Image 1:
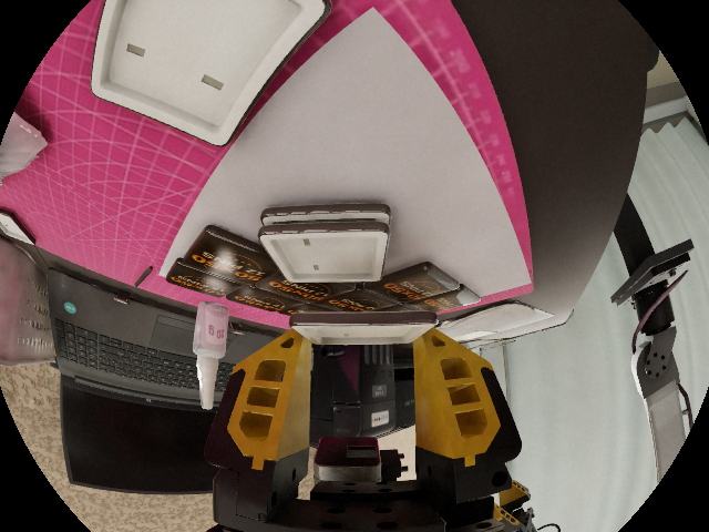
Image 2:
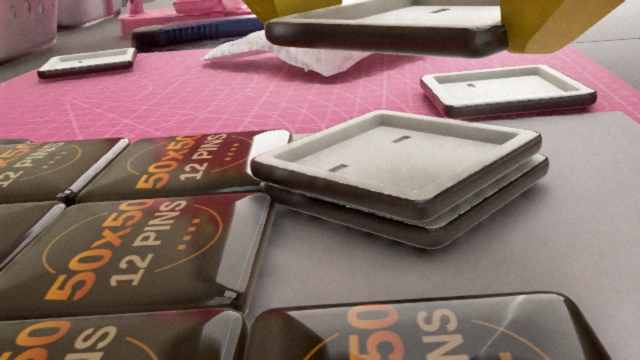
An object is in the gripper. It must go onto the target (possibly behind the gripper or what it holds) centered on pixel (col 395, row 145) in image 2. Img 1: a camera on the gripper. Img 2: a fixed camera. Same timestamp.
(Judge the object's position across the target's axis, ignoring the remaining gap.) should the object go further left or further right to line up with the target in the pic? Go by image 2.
further left
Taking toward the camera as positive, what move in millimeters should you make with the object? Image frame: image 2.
-11.5 mm
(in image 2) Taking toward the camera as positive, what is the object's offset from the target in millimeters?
11.5 mm
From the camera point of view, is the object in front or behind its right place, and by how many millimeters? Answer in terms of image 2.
In front, 11.5 mm
